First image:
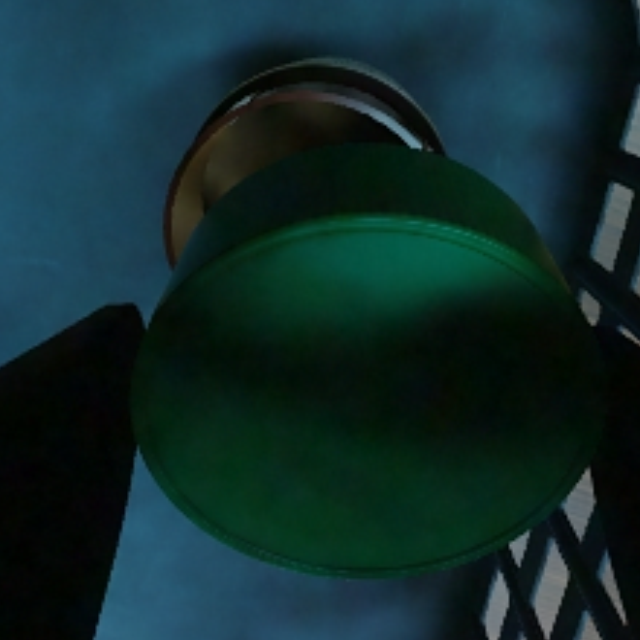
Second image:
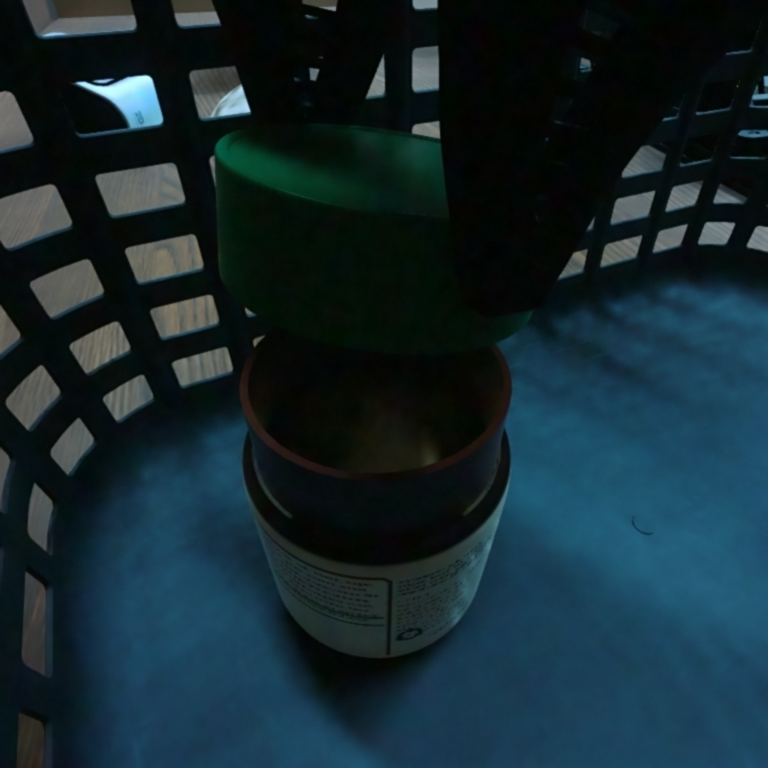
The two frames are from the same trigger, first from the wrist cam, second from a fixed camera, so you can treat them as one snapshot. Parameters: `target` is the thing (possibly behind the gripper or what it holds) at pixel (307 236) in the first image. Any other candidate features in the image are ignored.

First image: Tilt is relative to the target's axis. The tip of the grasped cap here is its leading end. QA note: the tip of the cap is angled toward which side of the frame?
Left
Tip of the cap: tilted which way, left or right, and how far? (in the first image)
3° to the left
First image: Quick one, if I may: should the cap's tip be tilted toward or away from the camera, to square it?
Away
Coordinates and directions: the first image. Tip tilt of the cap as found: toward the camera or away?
As found, the tip is tilted 10° toward the camera.
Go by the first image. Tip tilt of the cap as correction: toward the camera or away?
As correction, the tip should be tilted 10° away from the camera.
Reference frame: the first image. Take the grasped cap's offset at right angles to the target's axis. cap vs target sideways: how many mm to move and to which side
12.8 mm, left
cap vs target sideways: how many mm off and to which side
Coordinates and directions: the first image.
12.8 mm, right
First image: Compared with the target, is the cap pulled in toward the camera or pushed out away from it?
Pushed out
